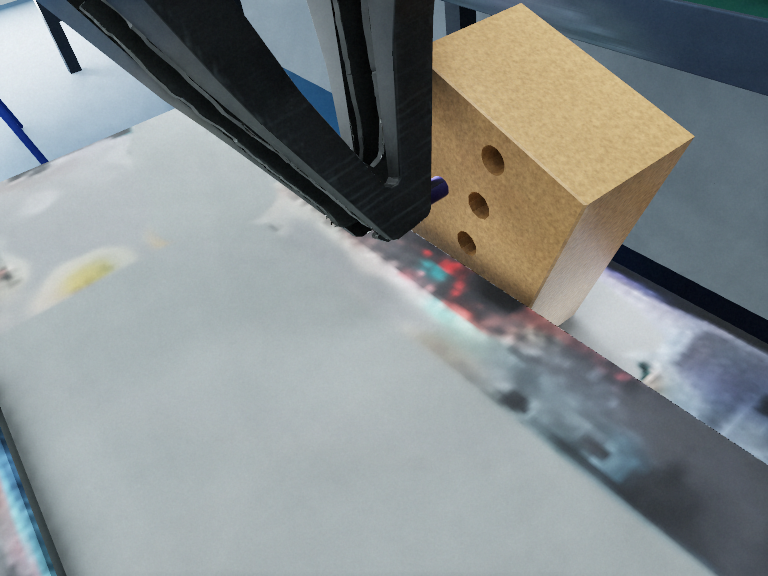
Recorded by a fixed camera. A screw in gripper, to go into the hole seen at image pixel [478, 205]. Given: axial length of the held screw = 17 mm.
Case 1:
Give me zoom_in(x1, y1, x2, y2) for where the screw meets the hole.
zoom_in(400, 110, 540, 250)
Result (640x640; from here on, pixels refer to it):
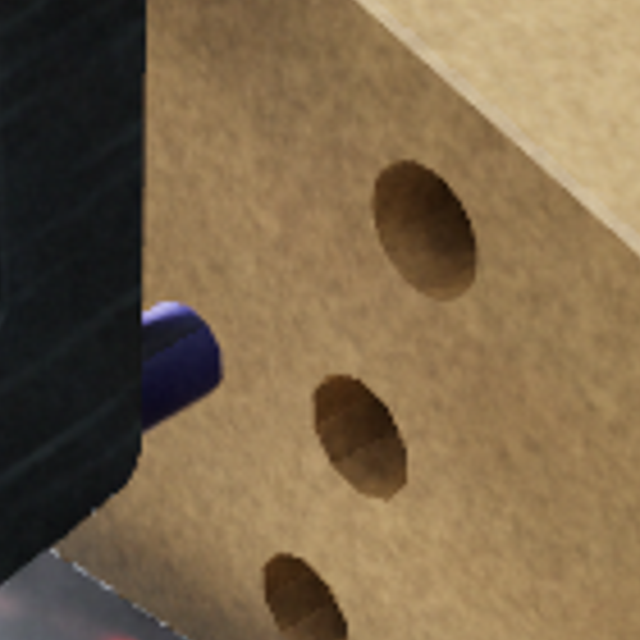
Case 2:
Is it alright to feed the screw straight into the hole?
No. Move the screw 8 mm toward the bottom of the picture and 2 mm further from the camera. Then guide it straight in.
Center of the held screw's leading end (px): (196,343)
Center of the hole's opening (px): (359,437)
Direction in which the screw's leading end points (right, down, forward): [0.79, -0.50, 0.35]
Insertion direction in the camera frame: [0.80, -0.48, 0.37]
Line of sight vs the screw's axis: 60 degrees
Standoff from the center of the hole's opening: 7 mm
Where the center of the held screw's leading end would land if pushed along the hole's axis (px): (302,285)
